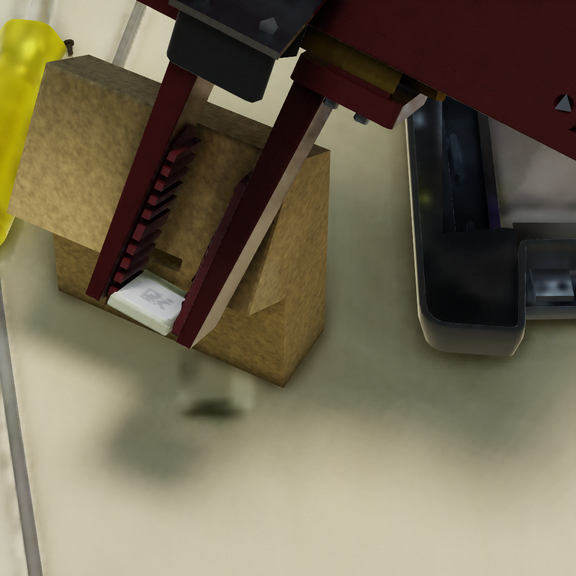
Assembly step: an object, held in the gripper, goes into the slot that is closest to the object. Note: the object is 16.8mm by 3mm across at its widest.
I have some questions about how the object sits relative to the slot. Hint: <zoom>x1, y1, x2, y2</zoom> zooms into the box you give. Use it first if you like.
<zoom>90, 180, 310, 400</zoom>
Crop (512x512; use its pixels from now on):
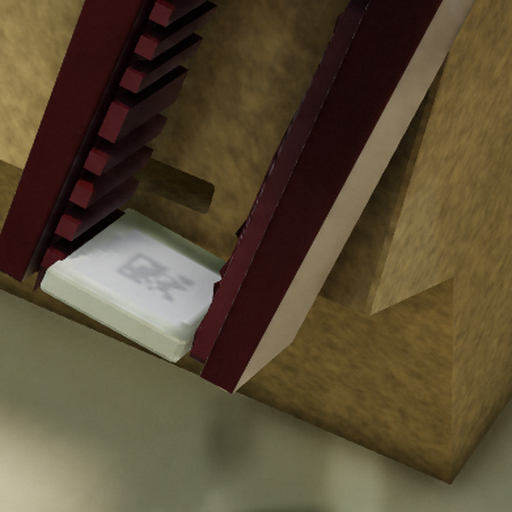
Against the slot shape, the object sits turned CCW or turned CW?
CW
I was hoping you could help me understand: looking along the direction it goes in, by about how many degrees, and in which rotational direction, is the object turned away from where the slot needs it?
9° clockwise
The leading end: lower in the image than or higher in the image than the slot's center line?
lower
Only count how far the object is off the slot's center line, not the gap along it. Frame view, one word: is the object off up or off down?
down
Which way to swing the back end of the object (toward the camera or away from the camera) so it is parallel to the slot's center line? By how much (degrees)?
away, 4 degrees
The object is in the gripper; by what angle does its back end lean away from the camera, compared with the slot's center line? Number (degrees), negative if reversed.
-4
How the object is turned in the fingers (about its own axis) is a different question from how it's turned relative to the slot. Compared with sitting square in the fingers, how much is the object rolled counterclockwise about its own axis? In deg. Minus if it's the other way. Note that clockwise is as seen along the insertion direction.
-1
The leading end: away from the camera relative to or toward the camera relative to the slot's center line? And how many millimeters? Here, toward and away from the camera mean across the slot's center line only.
toward, 5.8 mm
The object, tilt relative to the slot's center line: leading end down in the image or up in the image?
up
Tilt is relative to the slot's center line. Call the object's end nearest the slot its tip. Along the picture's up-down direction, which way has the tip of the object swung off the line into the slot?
Upward
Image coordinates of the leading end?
(189, 252)
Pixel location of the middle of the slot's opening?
(143, 171)
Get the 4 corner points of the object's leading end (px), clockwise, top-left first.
(129, 205), (261, 278), (250, 301), (118, 227)
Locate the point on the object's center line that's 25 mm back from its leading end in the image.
(112, 313)
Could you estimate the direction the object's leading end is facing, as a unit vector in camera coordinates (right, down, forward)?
[0.28, -0.25, 0.93]
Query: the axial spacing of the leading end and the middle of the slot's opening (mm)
7.7 mm
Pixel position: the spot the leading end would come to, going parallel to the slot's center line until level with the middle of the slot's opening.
(220, 240)
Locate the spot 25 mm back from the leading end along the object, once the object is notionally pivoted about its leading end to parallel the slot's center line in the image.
(87, 294)
